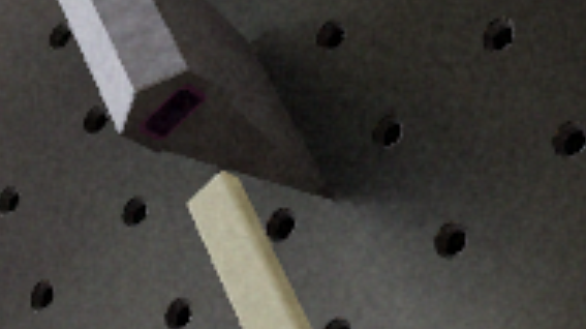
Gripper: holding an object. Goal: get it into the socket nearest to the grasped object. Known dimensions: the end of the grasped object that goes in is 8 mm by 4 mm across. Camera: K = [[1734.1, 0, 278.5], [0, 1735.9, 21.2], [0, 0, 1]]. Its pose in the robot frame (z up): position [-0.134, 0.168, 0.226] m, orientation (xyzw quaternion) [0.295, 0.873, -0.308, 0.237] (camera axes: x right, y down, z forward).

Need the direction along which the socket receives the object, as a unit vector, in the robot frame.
[0.00, -1.00, 0.00]
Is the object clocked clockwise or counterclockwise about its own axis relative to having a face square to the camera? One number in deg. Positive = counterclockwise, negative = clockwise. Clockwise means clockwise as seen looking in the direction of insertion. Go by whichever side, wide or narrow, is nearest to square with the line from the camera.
27
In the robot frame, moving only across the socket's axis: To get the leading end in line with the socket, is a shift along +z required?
No
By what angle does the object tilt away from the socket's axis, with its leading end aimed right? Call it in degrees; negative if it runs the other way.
1
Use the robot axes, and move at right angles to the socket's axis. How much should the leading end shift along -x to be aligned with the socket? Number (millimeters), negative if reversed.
-2
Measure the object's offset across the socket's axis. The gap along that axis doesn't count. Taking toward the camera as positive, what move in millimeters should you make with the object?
-5 mm
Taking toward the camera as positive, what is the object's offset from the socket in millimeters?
5 mm
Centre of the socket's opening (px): [172, 112]
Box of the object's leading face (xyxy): [186, 168, 237, 209]
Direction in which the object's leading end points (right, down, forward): [-0.35, -0.63, 0.69]
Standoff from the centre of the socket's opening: 21 mm
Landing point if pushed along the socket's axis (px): [163, 91]
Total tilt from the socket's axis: 1°
